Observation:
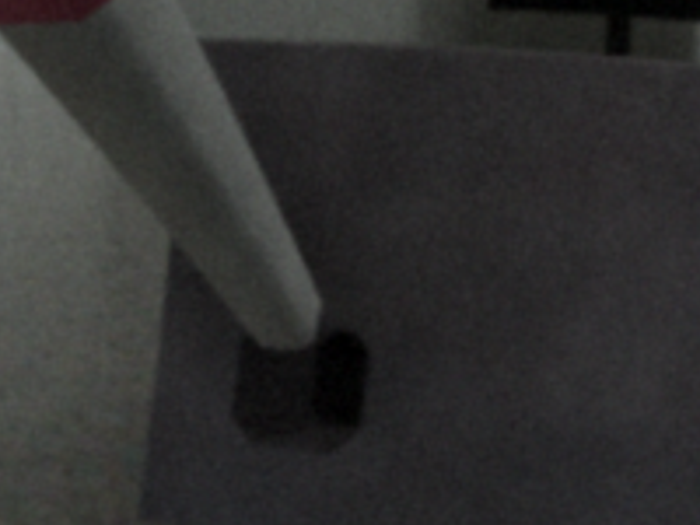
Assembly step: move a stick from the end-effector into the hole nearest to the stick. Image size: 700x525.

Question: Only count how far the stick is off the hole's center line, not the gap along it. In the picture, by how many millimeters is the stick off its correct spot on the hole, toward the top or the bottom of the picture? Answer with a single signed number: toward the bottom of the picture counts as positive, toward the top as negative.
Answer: -4 mm
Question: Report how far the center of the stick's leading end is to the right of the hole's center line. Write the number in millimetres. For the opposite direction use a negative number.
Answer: +2
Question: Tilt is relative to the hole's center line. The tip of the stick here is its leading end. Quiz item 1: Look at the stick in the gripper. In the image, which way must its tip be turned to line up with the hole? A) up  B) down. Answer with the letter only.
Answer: A
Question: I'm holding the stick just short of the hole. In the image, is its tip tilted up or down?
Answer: Down
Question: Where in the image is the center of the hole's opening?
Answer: (299, 383)
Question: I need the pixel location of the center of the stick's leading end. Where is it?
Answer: (288, 321)
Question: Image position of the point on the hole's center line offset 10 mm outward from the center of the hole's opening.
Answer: (270, 385)
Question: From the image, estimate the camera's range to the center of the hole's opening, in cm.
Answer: 8.6 cm
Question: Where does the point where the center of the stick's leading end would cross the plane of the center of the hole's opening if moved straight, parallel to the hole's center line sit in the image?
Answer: (327, 329)
